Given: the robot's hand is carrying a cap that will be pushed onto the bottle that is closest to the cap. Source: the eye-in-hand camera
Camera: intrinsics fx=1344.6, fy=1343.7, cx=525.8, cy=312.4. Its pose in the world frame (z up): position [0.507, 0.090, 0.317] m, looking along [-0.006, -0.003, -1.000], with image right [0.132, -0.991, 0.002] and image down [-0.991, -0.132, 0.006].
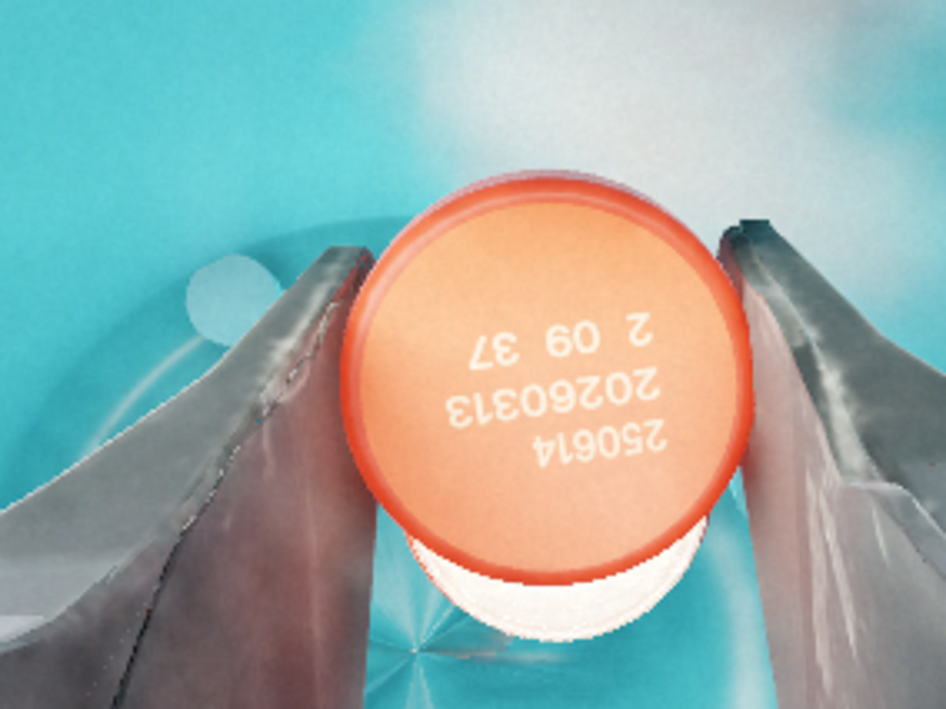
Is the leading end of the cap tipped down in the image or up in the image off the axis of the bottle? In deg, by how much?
Up, 8.8°

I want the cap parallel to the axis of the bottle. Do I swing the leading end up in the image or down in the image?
Down

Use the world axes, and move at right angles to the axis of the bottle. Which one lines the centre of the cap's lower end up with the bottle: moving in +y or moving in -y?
-y

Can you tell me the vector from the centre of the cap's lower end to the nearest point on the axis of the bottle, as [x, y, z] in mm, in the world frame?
[-15.9, -3.7, 0.0]

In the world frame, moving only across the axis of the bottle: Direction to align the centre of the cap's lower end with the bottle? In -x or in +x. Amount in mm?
-x, 15.9 mm

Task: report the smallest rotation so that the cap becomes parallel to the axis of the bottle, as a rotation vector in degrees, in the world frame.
[-1, 9, 0]

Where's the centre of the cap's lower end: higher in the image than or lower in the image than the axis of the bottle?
Higher

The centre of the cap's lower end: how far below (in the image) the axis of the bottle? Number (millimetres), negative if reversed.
-16.3
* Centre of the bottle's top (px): [556, 493]
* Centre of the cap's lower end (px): [546, 366]
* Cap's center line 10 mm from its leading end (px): [548, 387]
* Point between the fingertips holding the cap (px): [543, 218]
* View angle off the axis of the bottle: 8.1°
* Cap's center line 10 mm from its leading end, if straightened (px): [548, 370]
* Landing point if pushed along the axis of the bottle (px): [543, 356]
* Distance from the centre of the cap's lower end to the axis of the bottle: 16.3 mm
